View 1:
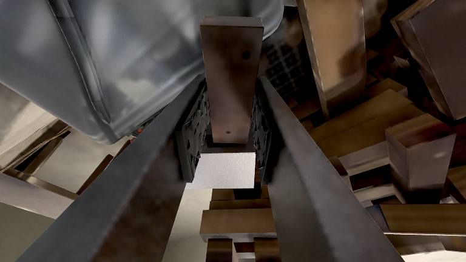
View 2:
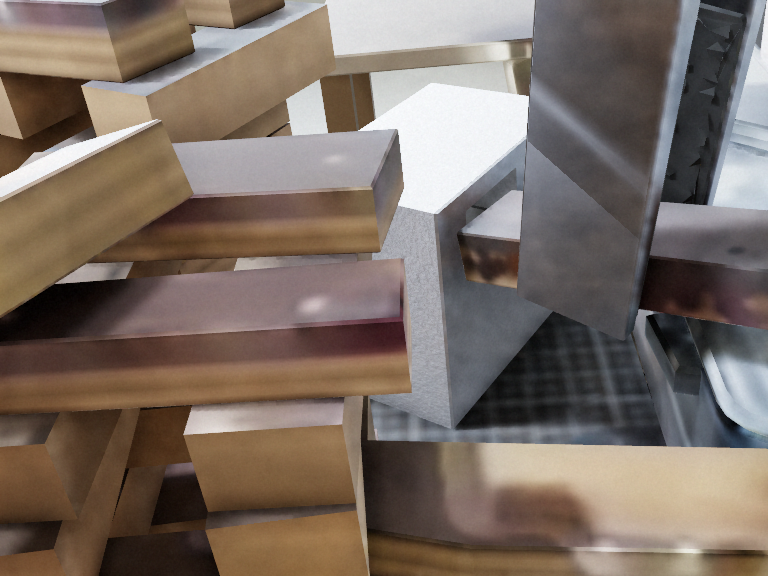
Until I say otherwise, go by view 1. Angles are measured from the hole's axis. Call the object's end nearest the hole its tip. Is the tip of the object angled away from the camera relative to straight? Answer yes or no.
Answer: yes
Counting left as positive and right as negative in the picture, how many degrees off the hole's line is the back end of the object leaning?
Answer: -2.9°
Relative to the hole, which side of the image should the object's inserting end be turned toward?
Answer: Right
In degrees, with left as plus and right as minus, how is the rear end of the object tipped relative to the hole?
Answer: -2.9°
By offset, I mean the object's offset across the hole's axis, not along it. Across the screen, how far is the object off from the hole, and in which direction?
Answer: 8 mm to the right
